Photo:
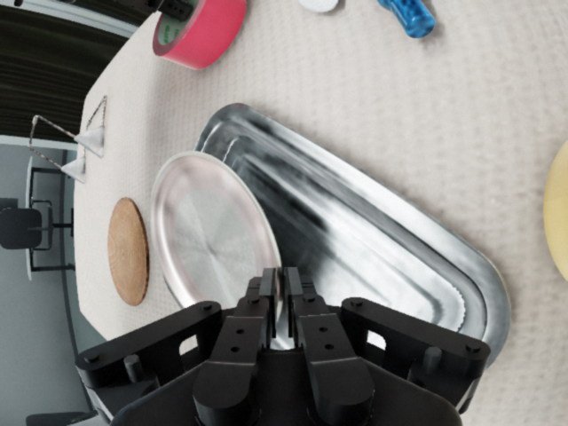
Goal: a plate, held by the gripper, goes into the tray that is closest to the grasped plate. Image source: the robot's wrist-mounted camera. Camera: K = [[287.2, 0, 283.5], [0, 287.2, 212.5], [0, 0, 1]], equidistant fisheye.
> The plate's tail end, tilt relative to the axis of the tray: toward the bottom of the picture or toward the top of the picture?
down
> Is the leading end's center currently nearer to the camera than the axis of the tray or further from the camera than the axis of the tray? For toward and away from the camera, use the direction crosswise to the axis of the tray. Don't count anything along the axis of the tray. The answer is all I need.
further
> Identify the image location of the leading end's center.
[210, 251]
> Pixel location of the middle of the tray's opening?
[268, 287]
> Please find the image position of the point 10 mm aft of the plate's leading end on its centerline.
[199, 255]
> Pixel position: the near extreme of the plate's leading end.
[263, 238]
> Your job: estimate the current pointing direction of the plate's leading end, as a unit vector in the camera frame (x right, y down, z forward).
[0.58, -0.23, 0.78]
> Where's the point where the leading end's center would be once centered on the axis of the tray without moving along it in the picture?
[253, 290]
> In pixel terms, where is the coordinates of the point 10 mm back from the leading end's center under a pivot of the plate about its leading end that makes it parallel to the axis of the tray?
[199, 252]
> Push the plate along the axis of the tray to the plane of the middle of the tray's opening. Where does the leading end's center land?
[225, 249]
